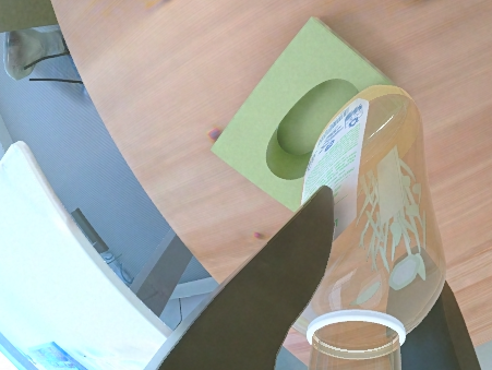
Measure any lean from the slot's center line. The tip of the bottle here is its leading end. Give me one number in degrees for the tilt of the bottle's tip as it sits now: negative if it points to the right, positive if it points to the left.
-3°
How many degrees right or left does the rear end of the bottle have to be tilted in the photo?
3° right.
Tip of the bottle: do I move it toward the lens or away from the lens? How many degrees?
Away from the lens, 4°
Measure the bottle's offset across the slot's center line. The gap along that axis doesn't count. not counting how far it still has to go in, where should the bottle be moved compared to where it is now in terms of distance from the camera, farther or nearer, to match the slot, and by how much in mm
farther, 3.4 mm
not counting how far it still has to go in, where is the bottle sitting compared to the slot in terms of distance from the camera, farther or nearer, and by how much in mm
nearer, 3.4 mm
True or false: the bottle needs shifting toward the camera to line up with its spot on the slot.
False
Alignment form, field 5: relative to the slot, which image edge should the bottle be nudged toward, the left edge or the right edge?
Left edge
